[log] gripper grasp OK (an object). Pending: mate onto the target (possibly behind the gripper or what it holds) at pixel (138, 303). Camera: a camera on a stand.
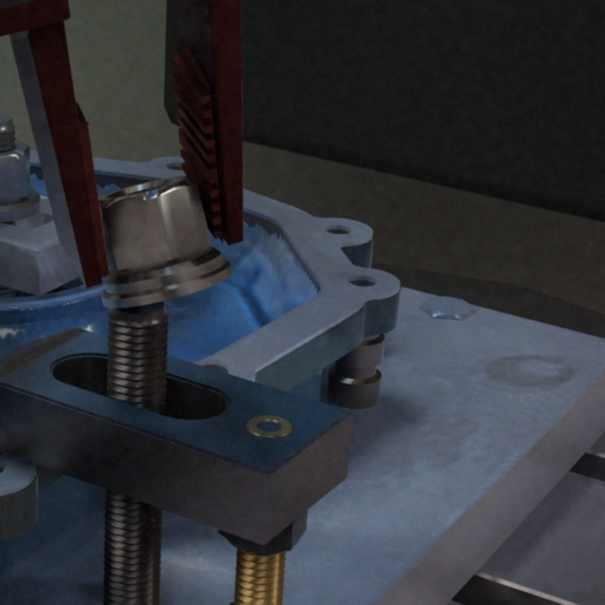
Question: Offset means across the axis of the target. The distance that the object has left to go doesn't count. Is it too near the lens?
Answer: Yes

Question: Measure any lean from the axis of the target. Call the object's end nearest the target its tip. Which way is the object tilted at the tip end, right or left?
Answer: Right

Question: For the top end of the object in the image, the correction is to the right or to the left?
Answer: right

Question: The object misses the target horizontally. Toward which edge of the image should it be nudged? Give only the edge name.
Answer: left

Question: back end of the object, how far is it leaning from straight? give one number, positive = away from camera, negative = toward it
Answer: +12°

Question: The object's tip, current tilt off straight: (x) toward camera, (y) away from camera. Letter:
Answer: x

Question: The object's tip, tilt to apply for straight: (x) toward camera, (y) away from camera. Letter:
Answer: y
